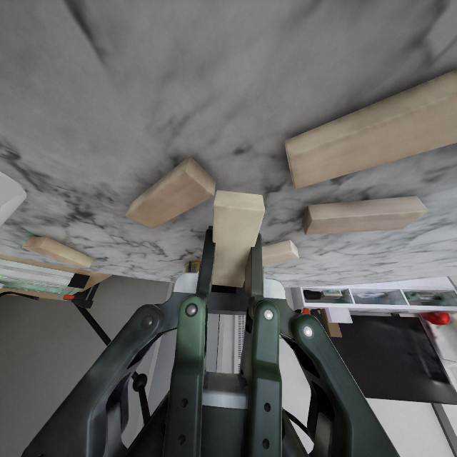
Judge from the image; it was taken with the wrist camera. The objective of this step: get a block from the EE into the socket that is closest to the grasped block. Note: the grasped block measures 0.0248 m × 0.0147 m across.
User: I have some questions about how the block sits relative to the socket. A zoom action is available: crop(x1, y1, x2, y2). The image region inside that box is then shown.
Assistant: crop(150, 190, 280, 320)
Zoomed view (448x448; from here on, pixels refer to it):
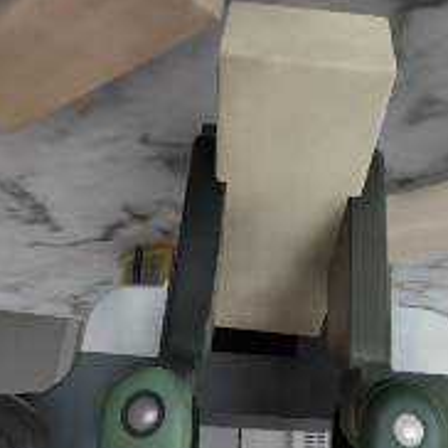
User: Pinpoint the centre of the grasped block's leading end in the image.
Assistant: (267, 304)
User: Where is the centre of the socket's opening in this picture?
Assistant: (257, 321)
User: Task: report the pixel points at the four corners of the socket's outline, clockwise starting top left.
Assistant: (208, 286), (309, 292), (309, 357), (201, 351)
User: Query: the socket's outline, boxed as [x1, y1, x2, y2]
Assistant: [201, 286, 309, 357]
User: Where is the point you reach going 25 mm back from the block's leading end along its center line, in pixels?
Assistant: (277, 241)
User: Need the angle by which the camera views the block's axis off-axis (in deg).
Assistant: 30
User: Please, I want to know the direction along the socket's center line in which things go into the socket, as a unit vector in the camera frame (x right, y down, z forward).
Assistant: [-0.05, 0.53, 0.85]
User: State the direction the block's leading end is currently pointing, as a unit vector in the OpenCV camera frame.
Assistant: [-0.08, 0.74, 0.67]
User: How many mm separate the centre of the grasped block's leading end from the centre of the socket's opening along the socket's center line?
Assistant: Can't tell exactly when looking along the axis: about 0 to 12 mm. A look from the side would settle it.
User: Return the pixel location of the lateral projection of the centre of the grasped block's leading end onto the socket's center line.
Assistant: (258, 314)
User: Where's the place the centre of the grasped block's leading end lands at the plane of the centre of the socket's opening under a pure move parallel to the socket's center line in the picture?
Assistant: (266, 310)
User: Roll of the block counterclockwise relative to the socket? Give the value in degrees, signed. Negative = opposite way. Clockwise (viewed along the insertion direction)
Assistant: -2
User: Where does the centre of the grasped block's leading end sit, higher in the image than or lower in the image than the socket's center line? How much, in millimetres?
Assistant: 2.5 mm higher
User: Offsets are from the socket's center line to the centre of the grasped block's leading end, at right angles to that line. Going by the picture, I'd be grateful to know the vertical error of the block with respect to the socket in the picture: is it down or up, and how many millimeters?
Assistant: Up, 2.5 mm
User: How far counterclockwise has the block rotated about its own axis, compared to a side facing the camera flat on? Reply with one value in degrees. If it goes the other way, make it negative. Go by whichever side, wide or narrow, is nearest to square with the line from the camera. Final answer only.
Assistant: 4
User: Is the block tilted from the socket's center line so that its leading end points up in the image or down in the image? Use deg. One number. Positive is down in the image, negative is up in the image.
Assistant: 16
